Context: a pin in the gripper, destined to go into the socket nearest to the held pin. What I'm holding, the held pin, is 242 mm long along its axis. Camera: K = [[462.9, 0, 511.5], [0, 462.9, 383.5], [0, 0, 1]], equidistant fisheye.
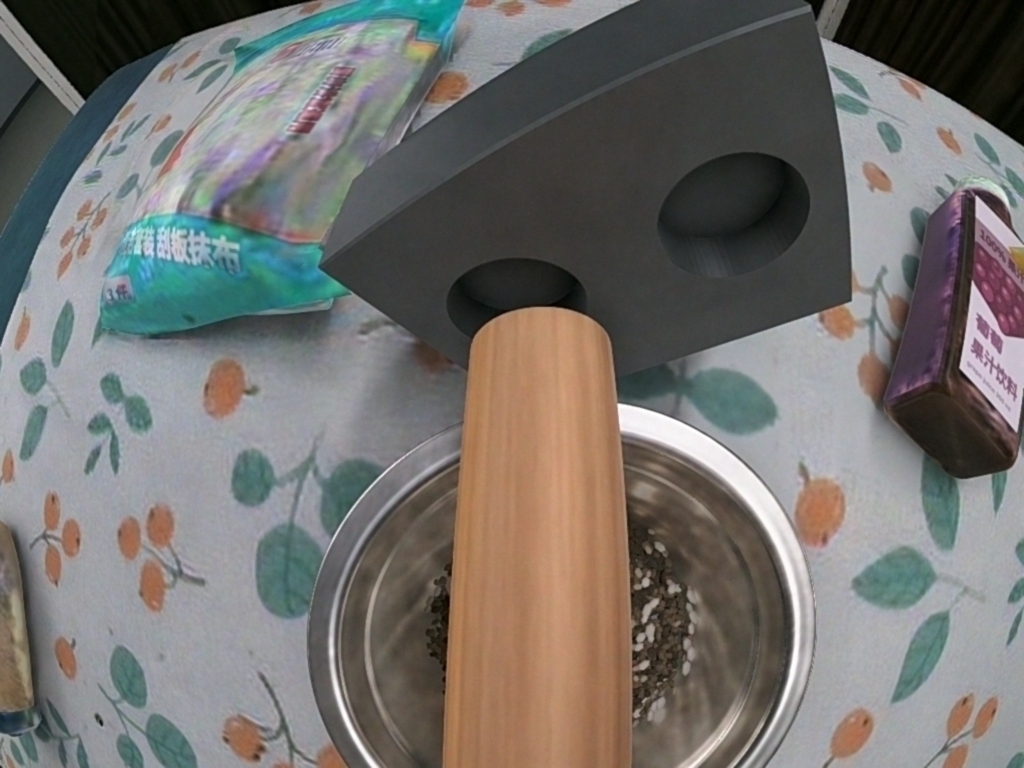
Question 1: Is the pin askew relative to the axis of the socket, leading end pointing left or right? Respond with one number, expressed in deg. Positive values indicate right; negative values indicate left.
0.5
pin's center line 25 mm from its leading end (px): (542, 476)
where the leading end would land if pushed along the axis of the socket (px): (540, 312)
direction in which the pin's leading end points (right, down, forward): [0.02, -0.86, 0.50]
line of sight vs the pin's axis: 55.5°
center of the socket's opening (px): (517, 309)
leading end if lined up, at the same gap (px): (517, 345)
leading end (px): (541, 348)
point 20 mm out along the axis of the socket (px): (517, 398)
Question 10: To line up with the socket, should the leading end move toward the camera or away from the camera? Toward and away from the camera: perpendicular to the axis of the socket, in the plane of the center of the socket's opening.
toward
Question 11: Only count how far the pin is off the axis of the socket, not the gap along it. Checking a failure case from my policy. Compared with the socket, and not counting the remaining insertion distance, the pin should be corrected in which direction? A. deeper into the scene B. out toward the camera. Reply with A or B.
B
